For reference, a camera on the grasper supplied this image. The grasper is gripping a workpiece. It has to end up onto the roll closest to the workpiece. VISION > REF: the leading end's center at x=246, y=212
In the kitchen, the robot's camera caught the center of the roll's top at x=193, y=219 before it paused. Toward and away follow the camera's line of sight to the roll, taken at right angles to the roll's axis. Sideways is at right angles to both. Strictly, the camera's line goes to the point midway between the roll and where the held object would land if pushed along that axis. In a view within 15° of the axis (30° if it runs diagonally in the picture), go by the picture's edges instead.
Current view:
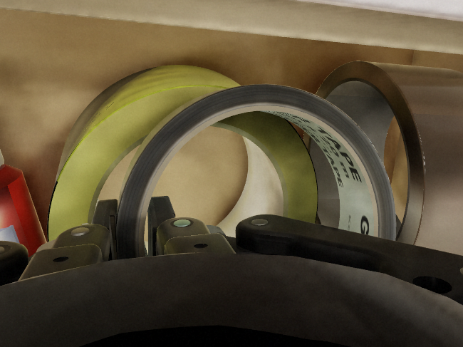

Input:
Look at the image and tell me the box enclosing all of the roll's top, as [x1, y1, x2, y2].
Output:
[46, 84, 318, 341]
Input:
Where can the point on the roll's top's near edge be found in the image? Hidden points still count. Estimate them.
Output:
x=131, y=100
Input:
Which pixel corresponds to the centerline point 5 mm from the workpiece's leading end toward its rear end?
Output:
x=249, y=215
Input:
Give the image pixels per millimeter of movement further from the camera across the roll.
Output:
2.2
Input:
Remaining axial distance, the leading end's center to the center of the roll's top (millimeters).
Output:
15.1 mm
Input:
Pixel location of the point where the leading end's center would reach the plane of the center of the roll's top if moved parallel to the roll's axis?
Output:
x=235, y=194
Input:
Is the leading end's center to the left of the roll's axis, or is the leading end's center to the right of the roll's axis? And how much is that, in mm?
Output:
18.8 mm right
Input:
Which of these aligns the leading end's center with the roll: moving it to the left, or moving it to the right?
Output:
Left
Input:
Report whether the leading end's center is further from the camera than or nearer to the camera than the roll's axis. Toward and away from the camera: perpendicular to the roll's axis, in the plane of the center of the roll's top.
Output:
Nearer
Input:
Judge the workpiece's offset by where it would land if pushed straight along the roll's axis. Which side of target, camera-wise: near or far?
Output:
Near.
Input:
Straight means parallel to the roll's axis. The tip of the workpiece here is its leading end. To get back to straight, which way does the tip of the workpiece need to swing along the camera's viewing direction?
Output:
Toward the camera
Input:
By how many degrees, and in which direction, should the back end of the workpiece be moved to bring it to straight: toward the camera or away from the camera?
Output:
15°, away from the camera
